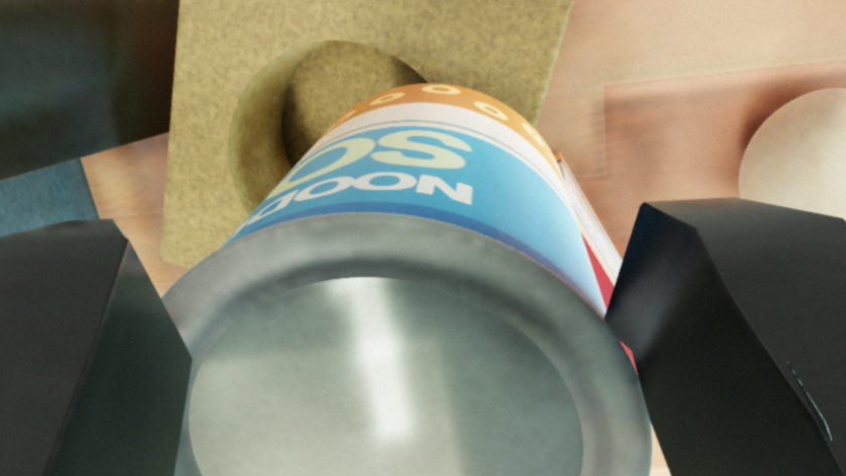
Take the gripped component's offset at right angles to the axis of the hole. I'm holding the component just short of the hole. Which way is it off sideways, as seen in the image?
Right.
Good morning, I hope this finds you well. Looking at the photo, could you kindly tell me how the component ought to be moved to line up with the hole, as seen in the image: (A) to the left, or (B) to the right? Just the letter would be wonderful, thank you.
A
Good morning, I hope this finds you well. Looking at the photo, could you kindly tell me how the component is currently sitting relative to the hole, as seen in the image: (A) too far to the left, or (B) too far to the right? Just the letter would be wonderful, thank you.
B
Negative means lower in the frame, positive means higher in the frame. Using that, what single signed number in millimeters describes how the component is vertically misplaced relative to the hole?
-6 mm
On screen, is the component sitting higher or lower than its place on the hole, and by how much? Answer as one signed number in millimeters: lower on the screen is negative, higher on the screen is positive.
-6 mm
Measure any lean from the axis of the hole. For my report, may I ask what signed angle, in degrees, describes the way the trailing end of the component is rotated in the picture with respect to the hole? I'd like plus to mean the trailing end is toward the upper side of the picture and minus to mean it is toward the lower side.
-2.8°
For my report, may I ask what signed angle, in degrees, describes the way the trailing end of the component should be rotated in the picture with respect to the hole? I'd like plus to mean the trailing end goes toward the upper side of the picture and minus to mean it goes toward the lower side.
+2.8°
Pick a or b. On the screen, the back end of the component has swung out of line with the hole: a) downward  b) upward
a
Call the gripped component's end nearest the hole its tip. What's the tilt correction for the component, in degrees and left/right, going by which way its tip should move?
4.2° right
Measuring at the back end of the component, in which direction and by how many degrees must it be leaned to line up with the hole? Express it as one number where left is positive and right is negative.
+4.2°
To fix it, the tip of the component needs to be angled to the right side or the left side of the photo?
It needs to be angled to the right side.
